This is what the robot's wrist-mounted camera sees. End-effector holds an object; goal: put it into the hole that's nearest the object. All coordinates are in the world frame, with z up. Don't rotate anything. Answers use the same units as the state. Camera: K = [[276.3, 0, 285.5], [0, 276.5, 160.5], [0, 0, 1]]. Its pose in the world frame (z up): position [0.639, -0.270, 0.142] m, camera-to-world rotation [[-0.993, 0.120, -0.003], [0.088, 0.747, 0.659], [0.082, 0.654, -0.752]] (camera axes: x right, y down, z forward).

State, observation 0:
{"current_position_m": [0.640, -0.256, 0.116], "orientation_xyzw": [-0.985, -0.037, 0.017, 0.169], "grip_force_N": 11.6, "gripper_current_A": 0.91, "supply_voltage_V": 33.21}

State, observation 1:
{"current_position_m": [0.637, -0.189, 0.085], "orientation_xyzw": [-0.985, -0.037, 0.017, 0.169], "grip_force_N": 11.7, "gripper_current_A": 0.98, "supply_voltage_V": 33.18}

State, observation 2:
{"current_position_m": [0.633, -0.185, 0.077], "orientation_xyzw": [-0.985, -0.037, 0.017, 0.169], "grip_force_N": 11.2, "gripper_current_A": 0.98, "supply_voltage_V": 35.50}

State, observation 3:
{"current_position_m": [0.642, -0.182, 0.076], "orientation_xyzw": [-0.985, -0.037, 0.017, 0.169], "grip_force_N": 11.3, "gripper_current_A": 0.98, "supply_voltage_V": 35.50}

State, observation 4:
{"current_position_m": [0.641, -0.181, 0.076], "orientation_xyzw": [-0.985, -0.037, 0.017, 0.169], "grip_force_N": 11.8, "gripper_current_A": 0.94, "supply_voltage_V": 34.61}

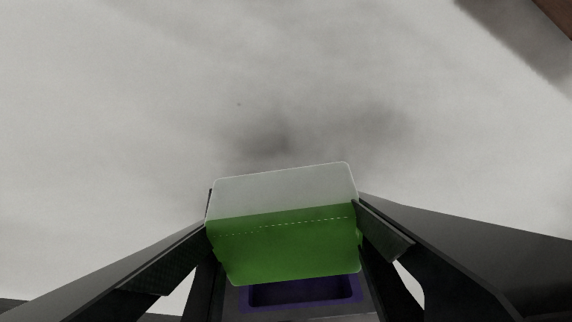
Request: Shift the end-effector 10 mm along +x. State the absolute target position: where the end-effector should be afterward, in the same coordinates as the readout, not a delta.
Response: [0.651, -0.181, 0.076]

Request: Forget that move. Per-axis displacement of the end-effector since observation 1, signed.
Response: [0.004, 0.008, -0.009]

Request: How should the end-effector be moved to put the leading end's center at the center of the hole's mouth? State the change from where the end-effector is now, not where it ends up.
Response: [-0.001, 0.037, -0.007]

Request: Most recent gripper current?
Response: 0.94 A
